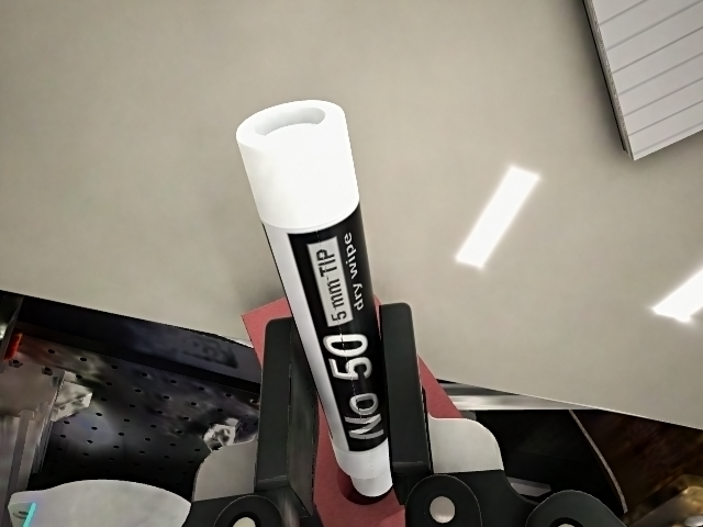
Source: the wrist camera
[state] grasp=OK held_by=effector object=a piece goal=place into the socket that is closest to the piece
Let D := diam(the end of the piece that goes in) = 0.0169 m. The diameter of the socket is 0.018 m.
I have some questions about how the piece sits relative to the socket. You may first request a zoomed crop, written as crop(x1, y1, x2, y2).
crop(250, 277, 500, 527)
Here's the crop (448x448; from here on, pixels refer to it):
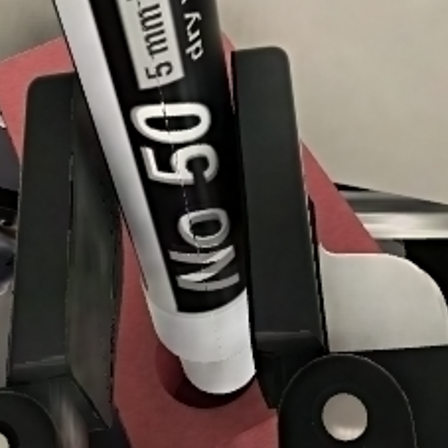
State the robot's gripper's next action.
Tilt the piece's back end 4° toward the camera, pivoting on its leading end. Shift the piece 2.0 mm left and 6.6 mm away from the camera. Then slide it straight in.
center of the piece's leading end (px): x=220, y=357
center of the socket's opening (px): x=207, y=355
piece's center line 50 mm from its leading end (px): x=168, y=135
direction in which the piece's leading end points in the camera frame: [0.15, 0.79, 0.59]
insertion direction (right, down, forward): [0.15, 0.75, 0.64]
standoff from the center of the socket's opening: 10.5 mm
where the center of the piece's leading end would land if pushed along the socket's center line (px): x=228, y=388
